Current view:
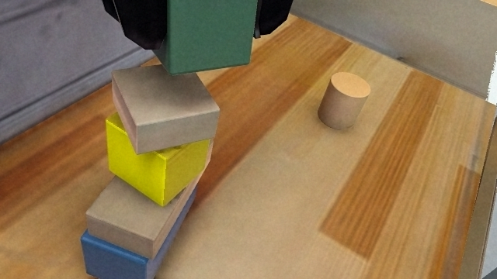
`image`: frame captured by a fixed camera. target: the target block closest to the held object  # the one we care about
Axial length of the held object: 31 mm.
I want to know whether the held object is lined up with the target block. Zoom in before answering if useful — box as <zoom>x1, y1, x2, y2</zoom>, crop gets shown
<zoom>30, 0, 270, 240</zoom>
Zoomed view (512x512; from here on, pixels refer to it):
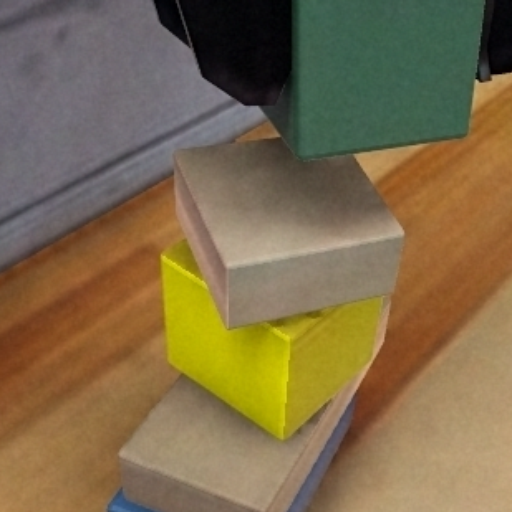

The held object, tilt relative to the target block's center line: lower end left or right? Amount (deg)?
right, 4 degrees

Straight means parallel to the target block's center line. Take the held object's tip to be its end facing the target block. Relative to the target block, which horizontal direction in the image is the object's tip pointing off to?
Right

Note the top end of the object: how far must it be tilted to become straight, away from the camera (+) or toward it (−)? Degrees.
-8°

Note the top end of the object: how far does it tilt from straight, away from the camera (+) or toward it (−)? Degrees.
8°

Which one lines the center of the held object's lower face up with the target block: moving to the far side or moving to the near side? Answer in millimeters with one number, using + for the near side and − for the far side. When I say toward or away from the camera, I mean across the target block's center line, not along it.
4.0

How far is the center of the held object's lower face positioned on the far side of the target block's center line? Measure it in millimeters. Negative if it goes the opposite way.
4.0

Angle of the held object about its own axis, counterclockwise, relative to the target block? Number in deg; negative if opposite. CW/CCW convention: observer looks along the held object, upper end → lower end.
-1

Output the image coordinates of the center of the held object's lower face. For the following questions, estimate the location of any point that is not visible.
(348, 108)

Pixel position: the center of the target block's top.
(287, 189)

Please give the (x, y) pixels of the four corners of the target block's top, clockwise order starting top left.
(170, 147), (338, 127), (408, 232), (224, 267)

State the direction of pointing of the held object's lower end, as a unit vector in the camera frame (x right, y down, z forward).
[-0.11, 0.80, 0.59]

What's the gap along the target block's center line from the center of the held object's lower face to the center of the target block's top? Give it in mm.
14.0 mm

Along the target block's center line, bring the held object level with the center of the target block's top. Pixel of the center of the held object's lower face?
(340, 180)

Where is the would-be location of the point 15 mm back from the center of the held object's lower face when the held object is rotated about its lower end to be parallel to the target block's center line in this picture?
(359, 19)

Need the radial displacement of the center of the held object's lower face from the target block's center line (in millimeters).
9.3 mm
